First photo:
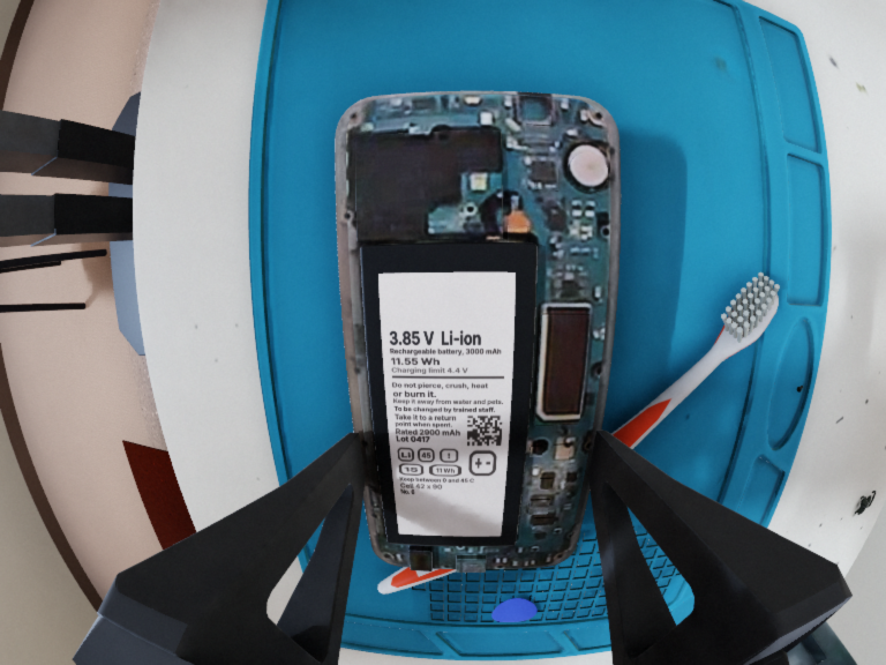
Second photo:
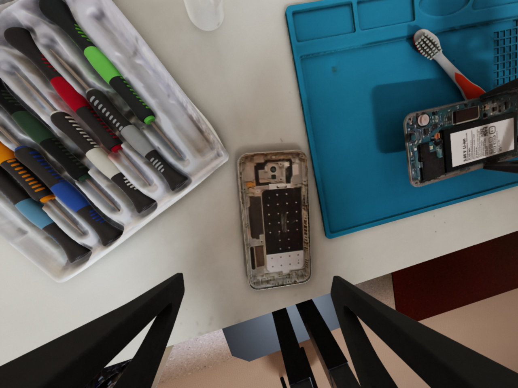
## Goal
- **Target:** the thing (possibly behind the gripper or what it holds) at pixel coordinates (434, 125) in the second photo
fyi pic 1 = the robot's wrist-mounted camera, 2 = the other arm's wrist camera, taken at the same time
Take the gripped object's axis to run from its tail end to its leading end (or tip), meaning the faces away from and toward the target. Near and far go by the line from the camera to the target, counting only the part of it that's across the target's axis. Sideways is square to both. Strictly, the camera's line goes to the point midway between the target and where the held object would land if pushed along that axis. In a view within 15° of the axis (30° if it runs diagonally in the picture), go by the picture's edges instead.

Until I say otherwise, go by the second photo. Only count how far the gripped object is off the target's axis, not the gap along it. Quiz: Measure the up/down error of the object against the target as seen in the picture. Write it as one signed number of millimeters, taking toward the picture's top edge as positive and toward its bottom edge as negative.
-18 mm
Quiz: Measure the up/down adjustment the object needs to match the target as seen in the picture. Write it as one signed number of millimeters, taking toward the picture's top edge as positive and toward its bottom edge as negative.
+18 mm
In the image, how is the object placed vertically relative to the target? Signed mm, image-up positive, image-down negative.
-18 mm
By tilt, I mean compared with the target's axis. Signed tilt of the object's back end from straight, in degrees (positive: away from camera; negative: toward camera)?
+3°
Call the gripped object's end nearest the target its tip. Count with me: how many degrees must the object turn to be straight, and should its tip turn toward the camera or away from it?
3 degrees, away from the camera.
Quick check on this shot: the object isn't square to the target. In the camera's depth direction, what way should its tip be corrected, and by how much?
Away from the camera, 3°
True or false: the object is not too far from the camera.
False
